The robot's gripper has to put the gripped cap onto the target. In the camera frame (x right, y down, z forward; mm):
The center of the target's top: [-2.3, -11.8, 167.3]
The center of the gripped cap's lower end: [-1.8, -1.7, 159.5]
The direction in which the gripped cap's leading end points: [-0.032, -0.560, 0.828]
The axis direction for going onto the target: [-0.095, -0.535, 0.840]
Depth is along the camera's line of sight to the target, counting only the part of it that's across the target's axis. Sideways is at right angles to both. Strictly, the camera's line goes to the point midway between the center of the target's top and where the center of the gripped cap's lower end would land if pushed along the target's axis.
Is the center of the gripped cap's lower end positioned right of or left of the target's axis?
left
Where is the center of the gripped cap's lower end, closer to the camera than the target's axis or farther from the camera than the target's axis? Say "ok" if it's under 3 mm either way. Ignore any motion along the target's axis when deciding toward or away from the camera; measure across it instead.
farther
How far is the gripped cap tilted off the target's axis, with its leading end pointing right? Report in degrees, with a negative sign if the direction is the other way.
4
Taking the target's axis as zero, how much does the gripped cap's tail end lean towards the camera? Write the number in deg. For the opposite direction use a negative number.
-1
